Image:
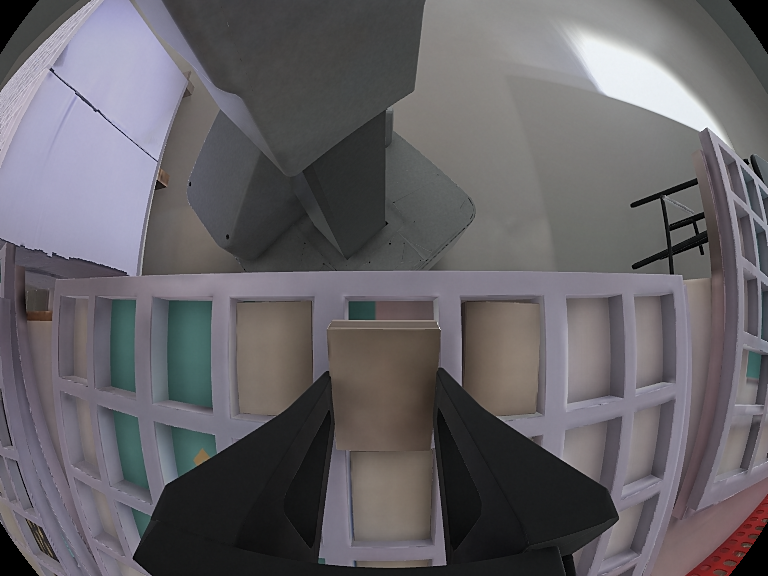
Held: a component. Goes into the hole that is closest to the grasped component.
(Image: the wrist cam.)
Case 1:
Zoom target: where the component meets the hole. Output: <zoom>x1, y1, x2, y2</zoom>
<zoom>200, 210, 510, 520</zoom>
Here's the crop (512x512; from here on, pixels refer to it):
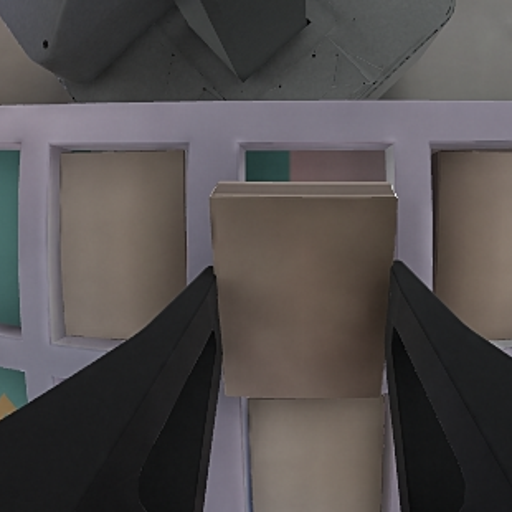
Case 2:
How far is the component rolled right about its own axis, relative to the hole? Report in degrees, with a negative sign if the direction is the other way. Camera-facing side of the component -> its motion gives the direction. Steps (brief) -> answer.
Across its leading end, its midline runs from (223, 286) to (384, 287)
Matched to the hole, that would run from (223, 287) to (384, 286)
So it's rolled about 1° right
Answer: 1
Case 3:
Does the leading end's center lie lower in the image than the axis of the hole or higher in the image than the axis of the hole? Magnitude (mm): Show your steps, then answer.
Leading end at (303, 288), hole at (317, 254)
Gap along the axis ≈ 10.7 mm
Pushed straight in, it lands at (303, 281)
Its miss has a component of 27.3 px down in the image
Scale that way ≈ 3.9 px/mm
Offset = 27.3 / 3.9 = 7.0 mm
Answer: 7.0 mm lower
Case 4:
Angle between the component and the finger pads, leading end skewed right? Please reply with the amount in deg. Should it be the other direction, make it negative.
0
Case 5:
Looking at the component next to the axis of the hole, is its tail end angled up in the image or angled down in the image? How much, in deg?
21 degrees down
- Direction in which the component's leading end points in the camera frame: [0.01, -0.21, 0.98]
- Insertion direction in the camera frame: [0.00, 0.16, 0.99]
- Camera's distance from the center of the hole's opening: 13.0 cm
